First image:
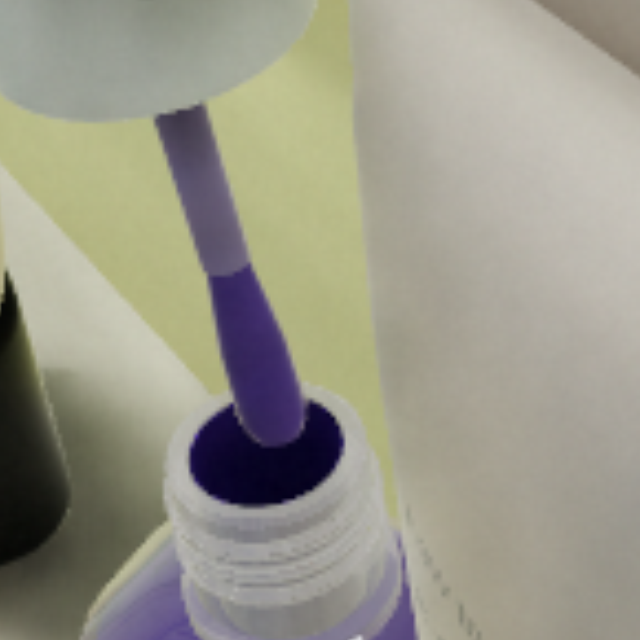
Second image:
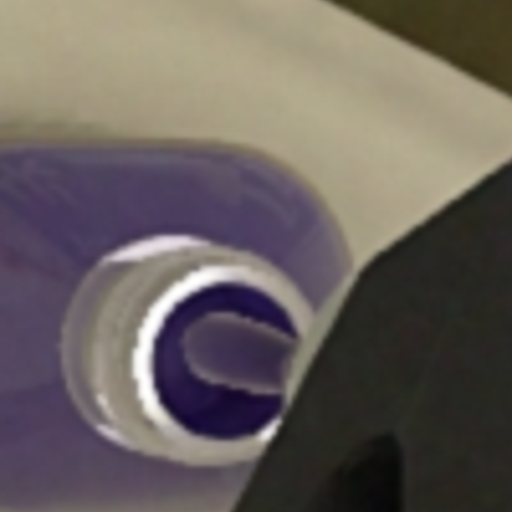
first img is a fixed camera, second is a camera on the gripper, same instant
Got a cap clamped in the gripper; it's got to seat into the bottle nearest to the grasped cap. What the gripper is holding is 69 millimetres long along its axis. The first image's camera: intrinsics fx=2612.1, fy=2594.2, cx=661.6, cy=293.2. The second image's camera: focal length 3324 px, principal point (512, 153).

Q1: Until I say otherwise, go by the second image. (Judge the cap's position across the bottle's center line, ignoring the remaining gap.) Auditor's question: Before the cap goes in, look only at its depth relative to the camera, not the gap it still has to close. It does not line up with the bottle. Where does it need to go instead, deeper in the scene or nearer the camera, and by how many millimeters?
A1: Deeper in the scene, 2.8 mm

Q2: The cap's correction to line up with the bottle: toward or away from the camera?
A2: Away

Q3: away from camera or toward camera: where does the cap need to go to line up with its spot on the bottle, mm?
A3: away from camera, 2.8 mm

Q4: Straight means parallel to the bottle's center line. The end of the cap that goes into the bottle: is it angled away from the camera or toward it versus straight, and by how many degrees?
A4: Toward the camera, 9°

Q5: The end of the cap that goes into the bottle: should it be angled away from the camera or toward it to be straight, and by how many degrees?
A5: Away from the camera, 9°

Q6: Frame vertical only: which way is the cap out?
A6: Toward the top
